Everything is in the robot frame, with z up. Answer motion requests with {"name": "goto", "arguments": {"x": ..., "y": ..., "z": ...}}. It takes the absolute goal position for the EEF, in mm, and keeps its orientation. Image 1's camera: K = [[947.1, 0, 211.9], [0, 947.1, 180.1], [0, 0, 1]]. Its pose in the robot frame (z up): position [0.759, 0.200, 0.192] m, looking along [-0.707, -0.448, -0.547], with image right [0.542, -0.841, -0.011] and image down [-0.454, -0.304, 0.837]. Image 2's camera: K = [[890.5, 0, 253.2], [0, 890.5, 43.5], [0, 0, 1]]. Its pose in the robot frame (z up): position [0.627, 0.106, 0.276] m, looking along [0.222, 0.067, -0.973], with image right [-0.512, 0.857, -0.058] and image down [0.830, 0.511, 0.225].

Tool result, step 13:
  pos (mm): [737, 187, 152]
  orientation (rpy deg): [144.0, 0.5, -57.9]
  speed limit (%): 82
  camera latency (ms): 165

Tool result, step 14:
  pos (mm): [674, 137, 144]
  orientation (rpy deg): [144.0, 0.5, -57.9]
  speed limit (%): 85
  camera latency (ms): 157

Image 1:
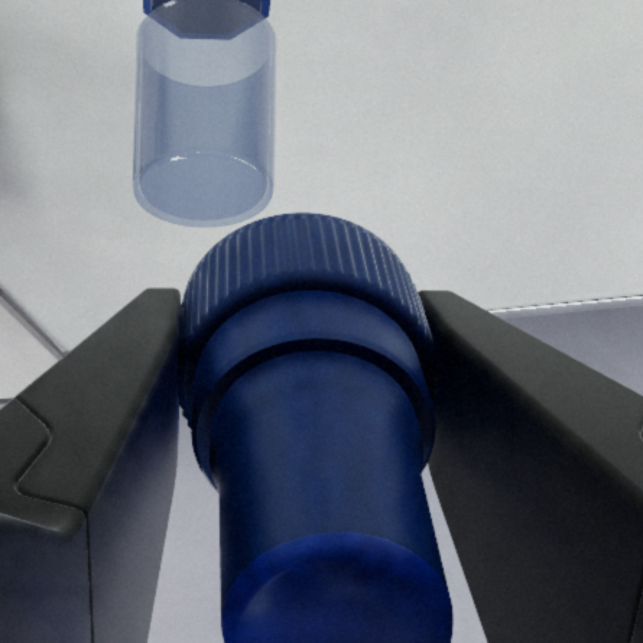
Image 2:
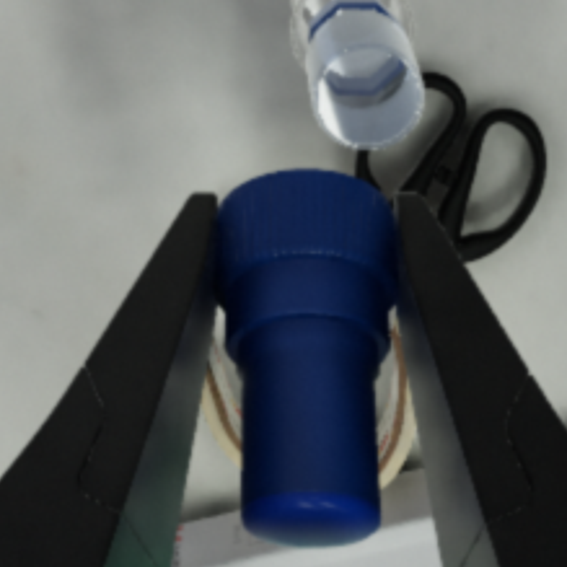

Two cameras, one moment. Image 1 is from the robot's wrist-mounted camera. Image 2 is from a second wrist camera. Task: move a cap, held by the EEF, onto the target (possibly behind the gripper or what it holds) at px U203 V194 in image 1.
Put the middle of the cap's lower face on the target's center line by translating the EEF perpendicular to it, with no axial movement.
{"name": "goto", "arguments": {"x": 657, "y": 140, "z": 144}}
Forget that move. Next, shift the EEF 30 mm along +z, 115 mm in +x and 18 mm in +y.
{"name": "goto", "arguments": {"x": 789, "y": 155, "z": 174}}
